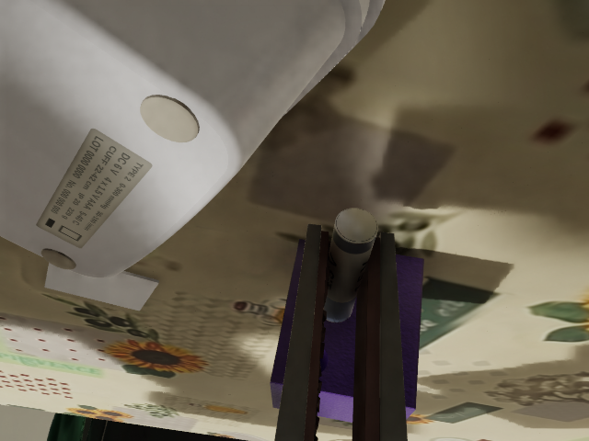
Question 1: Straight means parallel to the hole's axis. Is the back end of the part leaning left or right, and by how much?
Right, 2°

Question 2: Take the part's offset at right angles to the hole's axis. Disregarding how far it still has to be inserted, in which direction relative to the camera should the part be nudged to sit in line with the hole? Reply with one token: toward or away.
toward

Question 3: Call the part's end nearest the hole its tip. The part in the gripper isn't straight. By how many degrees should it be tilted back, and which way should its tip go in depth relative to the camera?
5°, tip away from the camera

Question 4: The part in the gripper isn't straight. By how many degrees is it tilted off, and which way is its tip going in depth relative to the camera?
5°, tip toward the camera

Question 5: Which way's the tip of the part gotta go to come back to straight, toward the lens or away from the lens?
Away

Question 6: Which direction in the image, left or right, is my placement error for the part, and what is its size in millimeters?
Right, 4.6 mm

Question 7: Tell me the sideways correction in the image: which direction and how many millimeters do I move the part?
Left, 4.6 mm
